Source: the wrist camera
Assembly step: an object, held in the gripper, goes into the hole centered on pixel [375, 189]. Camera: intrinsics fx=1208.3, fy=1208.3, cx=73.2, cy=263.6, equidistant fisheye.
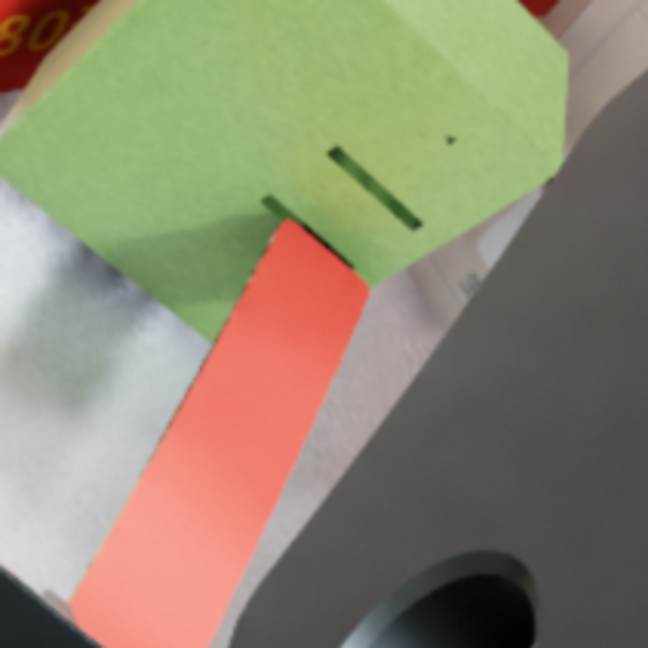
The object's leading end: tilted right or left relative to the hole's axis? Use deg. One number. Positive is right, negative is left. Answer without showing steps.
6

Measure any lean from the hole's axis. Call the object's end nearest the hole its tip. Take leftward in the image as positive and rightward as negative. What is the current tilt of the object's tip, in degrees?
-6°

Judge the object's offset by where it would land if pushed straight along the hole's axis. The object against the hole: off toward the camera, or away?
away

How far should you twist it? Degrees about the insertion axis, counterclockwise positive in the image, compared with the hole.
-6

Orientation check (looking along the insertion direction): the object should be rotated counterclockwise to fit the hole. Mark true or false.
False

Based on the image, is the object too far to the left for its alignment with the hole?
Yes

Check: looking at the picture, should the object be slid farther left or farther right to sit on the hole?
Farther right

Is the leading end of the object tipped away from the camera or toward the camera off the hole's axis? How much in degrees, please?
away, 1°
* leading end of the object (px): x=327, y=254
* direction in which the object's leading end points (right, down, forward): [0.45, -0.63, 0.63]
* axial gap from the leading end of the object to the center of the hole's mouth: 4 mm
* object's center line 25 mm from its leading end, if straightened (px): x=292, y=367
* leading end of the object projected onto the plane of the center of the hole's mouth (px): x=331, y=238
